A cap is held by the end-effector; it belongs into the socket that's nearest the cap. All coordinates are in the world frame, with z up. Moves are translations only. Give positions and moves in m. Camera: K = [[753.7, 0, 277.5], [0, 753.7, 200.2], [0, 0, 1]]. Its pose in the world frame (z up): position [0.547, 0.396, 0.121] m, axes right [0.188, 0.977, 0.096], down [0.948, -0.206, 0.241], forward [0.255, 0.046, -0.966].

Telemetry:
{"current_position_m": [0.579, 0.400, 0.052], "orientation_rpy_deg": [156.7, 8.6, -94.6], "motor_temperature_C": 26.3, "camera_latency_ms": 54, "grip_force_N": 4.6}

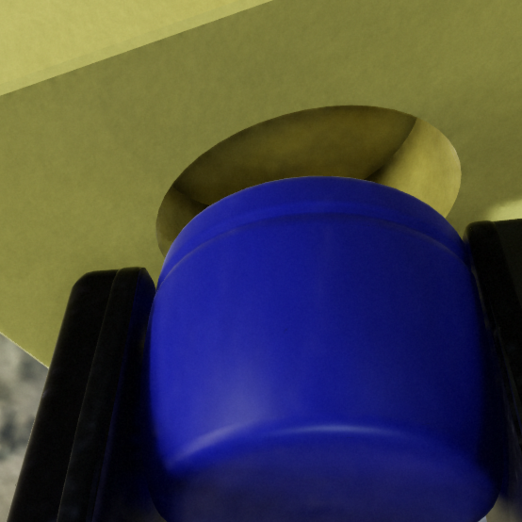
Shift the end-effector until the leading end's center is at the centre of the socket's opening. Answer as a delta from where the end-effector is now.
[-0.003, 0.002, -0.010]
